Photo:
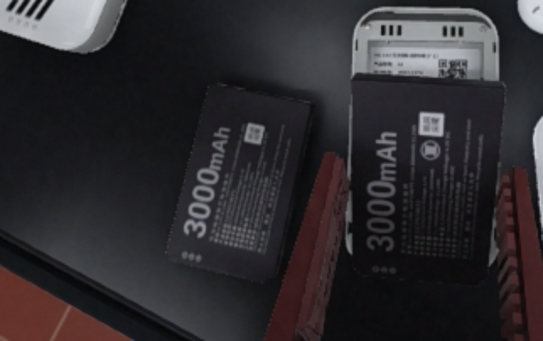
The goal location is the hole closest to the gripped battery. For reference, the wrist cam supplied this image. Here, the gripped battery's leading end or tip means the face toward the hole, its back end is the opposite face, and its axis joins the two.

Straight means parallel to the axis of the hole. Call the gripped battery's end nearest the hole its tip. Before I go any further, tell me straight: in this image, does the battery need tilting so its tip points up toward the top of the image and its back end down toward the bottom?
No
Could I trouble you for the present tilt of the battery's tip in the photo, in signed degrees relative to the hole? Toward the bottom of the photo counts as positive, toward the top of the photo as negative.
-22°
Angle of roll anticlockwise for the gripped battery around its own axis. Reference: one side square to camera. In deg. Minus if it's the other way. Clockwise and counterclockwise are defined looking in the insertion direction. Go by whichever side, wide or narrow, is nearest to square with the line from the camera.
1
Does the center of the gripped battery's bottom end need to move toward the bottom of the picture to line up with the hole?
No
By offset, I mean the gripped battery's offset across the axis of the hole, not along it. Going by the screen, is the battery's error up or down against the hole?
The error is down on the screen.
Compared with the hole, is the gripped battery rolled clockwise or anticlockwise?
Clockwise
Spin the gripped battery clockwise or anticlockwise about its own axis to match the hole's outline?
Anticlockwise
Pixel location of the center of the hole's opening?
(423, 134)
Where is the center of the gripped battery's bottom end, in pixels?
(423, 177)
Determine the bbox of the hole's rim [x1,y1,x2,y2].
[359, 38, 485, 237]
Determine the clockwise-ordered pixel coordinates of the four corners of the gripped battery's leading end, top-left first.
(354, 71), (503, 80), (485, 272), (354, 260)
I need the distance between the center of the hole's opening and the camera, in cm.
17.1 cm
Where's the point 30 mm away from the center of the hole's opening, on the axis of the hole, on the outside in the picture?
(422, 146)
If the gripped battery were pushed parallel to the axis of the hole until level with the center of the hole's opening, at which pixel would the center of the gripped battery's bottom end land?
(424, 162)
